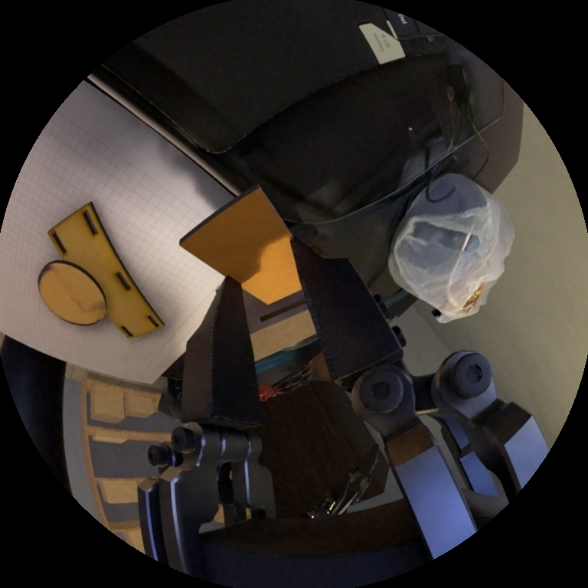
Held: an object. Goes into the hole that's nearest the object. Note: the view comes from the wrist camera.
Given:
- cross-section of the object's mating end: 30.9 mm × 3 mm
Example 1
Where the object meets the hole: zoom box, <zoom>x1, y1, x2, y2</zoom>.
<zoom>200, 100, 430, 330</zoom>
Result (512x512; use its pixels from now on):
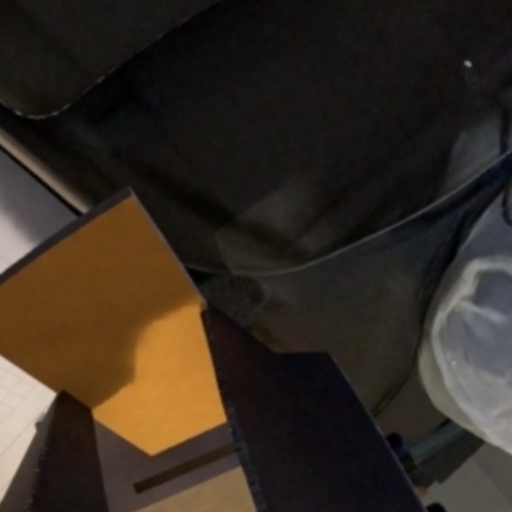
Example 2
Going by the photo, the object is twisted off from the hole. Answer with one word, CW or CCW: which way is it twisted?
CW
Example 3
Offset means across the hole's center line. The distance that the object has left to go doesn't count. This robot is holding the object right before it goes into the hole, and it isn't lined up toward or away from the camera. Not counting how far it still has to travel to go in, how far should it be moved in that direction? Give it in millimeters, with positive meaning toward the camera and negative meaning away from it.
-2 mm
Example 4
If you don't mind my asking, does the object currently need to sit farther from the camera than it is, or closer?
farther
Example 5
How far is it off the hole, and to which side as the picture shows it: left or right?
6 mm to the right
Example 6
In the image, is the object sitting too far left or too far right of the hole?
Right
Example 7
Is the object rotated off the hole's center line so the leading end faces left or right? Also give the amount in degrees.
right, 22 deg
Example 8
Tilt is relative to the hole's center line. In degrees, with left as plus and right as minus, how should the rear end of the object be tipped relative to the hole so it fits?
-22°
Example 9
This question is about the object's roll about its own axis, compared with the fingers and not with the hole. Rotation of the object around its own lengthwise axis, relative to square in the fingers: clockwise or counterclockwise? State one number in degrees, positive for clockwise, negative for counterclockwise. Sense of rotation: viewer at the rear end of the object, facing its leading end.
+1
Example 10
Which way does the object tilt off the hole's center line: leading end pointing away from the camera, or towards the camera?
away
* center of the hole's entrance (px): (187, 467)
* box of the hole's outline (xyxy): [131, 441, 241, 494]
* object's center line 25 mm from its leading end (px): (157, 375)
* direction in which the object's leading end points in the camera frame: [0.38, 0.37, 0.85]
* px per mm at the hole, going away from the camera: 3.0
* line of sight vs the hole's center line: 37 deg
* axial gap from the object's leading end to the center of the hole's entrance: 19 mm
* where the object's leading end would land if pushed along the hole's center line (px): (208, 471)
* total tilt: 27 deg
